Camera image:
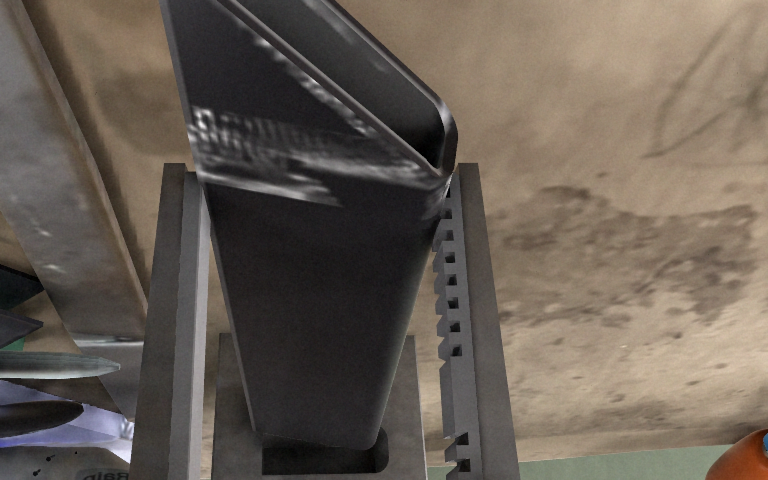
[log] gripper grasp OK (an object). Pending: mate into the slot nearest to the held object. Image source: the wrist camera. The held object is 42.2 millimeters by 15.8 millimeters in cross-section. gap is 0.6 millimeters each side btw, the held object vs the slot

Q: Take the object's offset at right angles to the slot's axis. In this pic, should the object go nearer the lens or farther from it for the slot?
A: Nearer

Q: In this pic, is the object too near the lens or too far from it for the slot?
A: Too far

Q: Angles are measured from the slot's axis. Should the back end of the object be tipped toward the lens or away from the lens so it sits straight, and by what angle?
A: Away from the lens, 2°

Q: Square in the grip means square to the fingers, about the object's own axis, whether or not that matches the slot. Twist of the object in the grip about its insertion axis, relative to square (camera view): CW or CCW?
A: CW

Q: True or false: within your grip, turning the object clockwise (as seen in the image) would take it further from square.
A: True

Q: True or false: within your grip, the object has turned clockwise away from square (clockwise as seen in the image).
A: True

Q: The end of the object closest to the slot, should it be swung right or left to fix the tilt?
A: It should be swung left.

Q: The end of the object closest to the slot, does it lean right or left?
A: It leans right.

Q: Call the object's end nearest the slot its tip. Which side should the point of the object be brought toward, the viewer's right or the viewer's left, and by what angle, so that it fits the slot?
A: The viewer's left, 4°

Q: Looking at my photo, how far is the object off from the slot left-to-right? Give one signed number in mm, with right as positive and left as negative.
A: -5.8 mm

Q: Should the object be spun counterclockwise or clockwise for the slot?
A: Counterclockwise

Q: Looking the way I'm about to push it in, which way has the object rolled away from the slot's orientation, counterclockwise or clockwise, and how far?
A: Clockwise, 12°.
